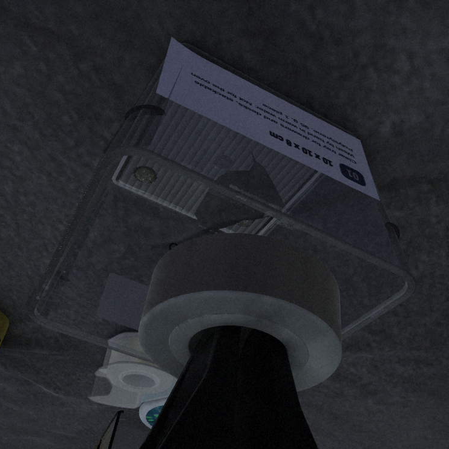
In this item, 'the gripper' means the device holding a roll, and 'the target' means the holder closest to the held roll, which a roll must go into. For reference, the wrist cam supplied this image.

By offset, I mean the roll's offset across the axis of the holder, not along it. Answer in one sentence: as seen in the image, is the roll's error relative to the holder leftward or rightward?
Its error is rightward.
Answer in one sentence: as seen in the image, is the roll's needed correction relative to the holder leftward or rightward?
Its needed correction is leftward.
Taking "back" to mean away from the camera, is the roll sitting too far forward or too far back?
too far forward
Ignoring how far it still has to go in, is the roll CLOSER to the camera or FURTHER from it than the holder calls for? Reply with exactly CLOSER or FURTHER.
CLOSER
